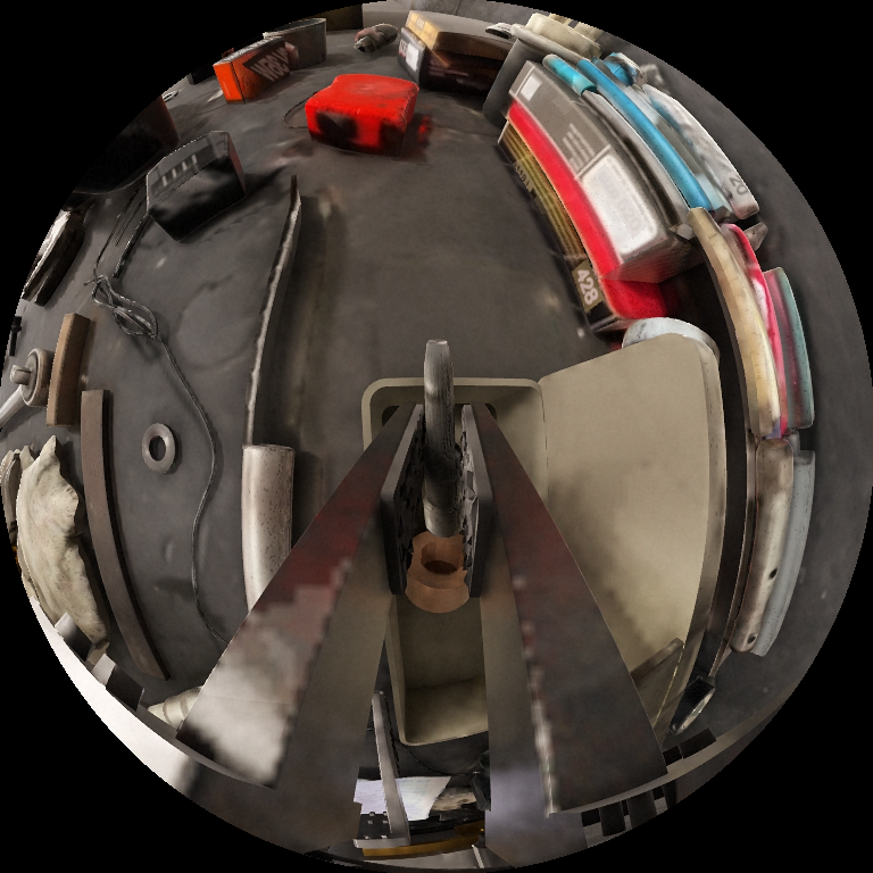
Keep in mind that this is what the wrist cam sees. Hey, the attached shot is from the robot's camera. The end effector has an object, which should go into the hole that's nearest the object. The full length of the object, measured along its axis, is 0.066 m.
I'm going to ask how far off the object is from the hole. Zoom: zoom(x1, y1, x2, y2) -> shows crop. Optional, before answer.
zoom(270, 370, 520, 620)
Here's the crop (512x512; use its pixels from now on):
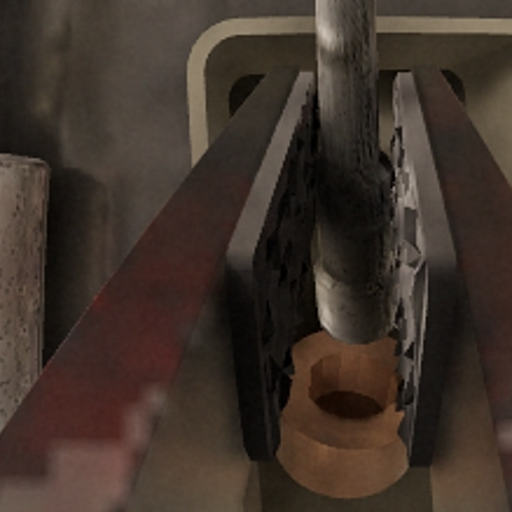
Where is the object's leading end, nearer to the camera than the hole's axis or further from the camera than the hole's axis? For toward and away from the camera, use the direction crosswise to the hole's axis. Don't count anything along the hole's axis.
Further
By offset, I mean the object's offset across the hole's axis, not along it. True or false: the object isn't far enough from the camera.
False
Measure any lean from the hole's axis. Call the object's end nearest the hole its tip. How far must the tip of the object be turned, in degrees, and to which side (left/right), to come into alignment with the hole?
5 degrees, left
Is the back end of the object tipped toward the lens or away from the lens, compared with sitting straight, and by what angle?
Toward the lens, 7°
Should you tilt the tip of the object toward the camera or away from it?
toward
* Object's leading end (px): (357, 316)
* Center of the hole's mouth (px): (351, 384)
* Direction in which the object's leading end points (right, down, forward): [0.04, 0.80, 0.60]
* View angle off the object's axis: 37°
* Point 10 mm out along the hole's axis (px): (355, 351)
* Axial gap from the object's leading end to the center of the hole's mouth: 16.0 mm
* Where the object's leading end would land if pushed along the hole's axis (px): (350, 371)
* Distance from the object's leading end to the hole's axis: 3.3 mm
